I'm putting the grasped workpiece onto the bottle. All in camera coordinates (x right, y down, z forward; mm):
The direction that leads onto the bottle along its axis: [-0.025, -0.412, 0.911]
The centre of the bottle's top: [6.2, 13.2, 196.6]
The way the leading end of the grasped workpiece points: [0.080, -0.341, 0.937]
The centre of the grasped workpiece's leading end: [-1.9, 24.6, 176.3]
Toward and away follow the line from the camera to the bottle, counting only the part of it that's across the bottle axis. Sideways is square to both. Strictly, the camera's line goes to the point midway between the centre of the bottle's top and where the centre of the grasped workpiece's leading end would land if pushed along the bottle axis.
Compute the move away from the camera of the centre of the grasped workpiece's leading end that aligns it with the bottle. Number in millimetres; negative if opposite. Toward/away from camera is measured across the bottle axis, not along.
-1

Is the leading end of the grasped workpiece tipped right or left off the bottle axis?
Right

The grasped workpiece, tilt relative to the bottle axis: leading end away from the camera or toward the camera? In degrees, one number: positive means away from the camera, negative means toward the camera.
4.8

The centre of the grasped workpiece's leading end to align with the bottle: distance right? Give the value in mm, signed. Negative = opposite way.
9
